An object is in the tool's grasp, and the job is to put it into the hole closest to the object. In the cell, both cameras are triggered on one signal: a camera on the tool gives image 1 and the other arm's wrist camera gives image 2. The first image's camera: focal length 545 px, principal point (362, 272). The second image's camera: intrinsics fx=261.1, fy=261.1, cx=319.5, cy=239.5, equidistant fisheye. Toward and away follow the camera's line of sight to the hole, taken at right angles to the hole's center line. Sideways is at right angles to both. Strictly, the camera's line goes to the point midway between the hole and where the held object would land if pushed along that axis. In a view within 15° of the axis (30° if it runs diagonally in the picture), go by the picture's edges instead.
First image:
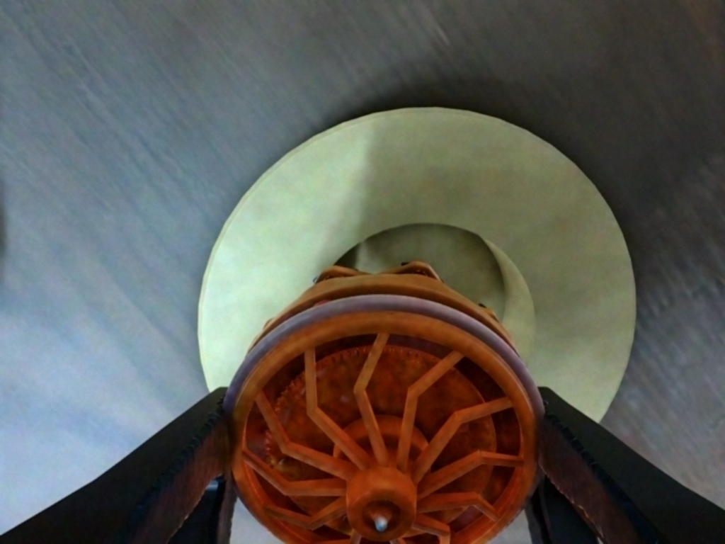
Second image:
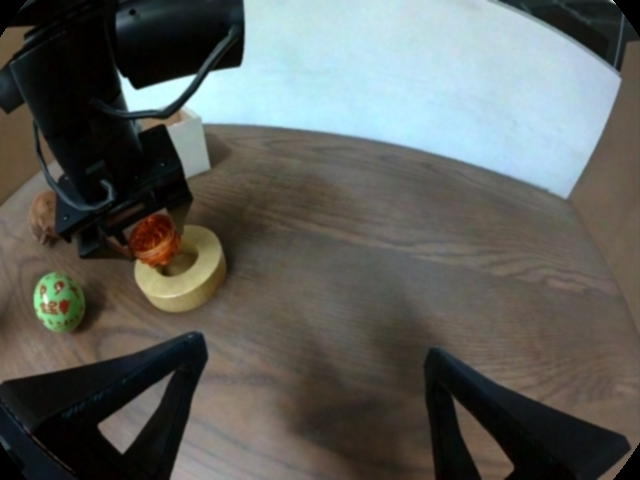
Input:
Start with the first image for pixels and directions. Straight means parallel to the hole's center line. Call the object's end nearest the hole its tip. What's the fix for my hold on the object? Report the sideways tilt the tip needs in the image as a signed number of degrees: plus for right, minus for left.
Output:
-7°
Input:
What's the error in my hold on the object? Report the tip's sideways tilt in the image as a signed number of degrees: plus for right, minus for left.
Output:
7°
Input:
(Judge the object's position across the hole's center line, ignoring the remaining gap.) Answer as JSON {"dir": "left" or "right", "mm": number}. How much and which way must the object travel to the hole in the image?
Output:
{"dir": "right", "mm": 10.6}
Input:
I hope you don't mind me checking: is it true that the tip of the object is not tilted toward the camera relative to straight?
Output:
No
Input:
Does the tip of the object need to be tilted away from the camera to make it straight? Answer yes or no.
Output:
yes
